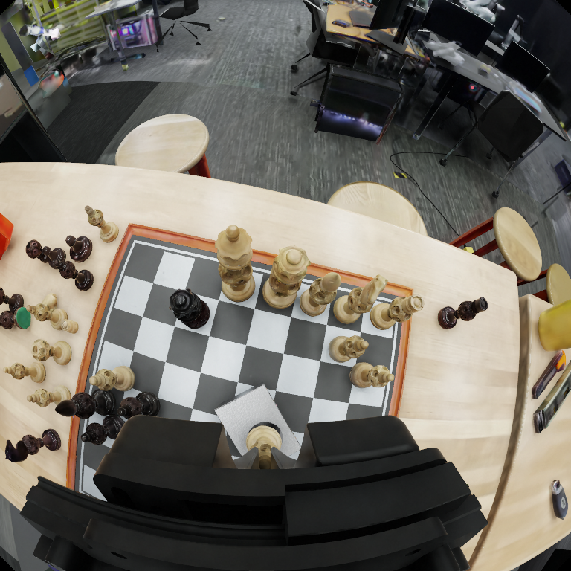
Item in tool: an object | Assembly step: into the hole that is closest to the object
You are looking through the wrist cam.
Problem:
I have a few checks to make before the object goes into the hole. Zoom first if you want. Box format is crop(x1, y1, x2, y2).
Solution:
crop(210, 420, 310, 520)
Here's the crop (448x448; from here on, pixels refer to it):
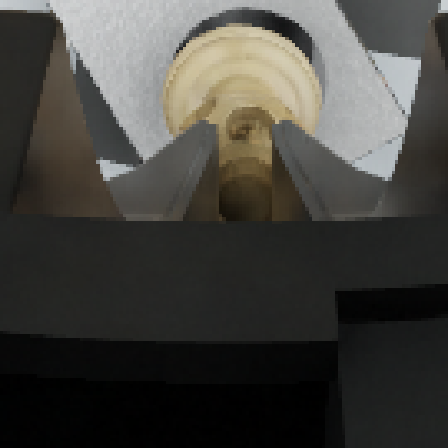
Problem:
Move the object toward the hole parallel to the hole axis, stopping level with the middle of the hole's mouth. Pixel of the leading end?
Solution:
(238, 79)
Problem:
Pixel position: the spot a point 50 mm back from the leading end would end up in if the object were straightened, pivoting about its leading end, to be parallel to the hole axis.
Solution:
(251, 192)
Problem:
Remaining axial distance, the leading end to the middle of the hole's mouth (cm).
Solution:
Unclear from this far: about 1.20 to 3.70 cm. A closer look would help.
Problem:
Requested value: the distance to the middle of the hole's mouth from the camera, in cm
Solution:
24.4 cm
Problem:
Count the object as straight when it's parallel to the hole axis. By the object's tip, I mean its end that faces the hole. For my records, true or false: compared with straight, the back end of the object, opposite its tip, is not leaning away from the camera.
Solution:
True
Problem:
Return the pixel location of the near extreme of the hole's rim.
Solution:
(238, 8)
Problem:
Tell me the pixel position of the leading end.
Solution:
(240, 100)
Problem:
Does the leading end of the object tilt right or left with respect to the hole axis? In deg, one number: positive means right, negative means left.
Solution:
0.7
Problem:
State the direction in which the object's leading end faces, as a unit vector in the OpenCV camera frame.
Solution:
[-0.09, 0.36, 0.93]
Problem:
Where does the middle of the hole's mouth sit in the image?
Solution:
(247, 83)
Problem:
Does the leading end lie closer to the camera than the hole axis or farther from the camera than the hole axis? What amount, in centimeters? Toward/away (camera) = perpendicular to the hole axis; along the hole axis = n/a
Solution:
Closer, 0.09 cm
